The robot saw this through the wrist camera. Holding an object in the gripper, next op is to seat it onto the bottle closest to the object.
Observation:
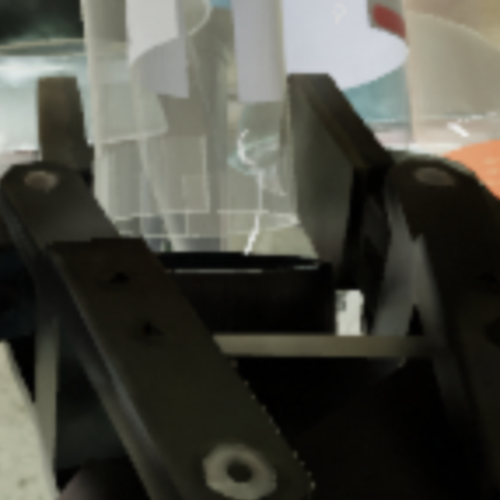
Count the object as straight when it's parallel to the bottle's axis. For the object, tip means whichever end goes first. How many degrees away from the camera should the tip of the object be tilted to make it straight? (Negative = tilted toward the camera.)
10°
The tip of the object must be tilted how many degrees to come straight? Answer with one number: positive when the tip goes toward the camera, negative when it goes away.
-10°
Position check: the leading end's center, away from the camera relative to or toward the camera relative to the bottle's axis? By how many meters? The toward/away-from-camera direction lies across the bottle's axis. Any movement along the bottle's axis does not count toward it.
Can't tell exactly from this view: probably between 0.016 m toward and 0.004 m away. A closer look or another angle would help.
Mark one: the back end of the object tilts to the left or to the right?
left
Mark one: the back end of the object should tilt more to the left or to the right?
right
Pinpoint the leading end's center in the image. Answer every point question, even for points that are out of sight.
[201, 259]
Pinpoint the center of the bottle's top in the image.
[196, 224]
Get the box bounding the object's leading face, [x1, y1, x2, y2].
[76, 249, 334, 271]
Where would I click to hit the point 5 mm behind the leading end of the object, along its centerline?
[202, 290]
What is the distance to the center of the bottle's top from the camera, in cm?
16.9 cm
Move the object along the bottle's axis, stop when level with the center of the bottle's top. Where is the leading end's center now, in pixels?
[198, 214]
